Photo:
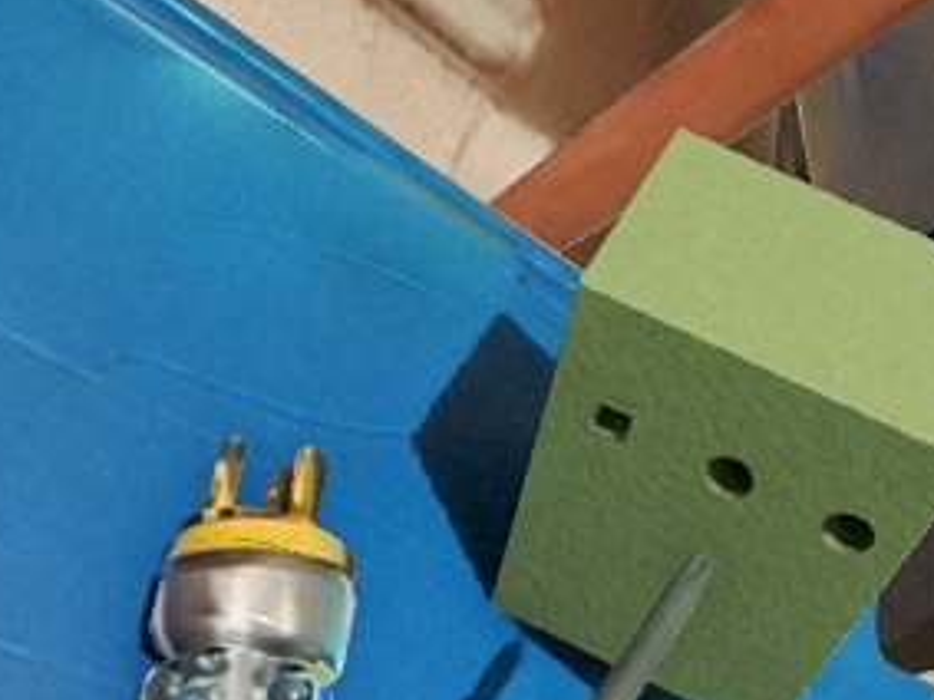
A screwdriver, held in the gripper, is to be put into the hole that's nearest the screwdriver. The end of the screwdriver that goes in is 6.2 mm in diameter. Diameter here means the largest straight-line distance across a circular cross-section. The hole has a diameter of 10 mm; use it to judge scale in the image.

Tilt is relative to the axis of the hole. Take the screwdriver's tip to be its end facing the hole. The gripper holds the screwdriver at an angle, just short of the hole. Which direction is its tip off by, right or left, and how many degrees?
Right, 5.4 degrees
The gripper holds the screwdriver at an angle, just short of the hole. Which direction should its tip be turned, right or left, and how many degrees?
Left, 5.4 degrees
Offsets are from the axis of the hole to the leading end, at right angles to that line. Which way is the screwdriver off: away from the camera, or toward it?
away
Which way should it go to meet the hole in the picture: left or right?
Left
